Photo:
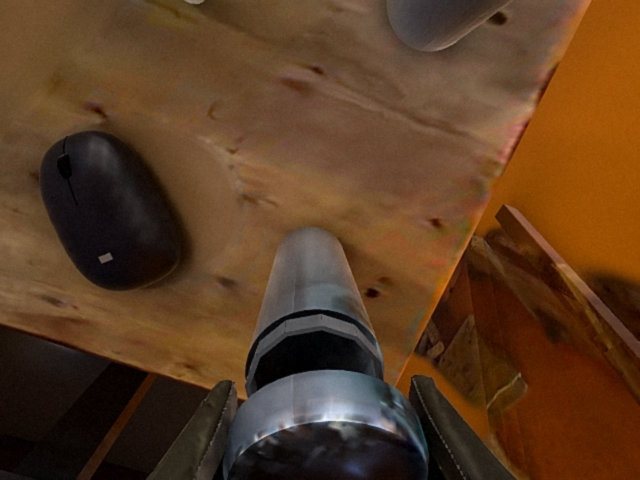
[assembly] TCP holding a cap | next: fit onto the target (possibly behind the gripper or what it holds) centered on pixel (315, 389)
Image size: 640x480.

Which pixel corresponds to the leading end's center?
(324, 440)
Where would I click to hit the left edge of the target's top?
(245, 394)
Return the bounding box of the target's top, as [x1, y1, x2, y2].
[245, 326, 384, 448]
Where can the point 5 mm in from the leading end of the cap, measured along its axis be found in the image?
(325, 460)
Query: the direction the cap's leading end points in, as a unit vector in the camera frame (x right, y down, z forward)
[-0.04, -0.45, 0.89]
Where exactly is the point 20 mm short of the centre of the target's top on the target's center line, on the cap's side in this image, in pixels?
(318, 441)
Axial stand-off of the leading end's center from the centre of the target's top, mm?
23.8 mm
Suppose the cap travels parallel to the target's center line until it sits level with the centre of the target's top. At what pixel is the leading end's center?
(320, 379)
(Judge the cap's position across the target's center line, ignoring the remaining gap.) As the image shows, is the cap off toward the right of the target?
Yes
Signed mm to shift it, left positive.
1.6 mm
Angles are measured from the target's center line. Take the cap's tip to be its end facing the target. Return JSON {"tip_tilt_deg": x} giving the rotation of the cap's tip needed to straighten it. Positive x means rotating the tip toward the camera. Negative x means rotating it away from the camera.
{"tip_tilt_deg": -13}
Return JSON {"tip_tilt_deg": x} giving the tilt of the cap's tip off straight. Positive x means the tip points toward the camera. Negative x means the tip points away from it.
{"tip_tilt_deg": 13}
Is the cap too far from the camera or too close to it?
Too close to the camera, by 3.6 mm.
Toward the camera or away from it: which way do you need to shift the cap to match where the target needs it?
Away
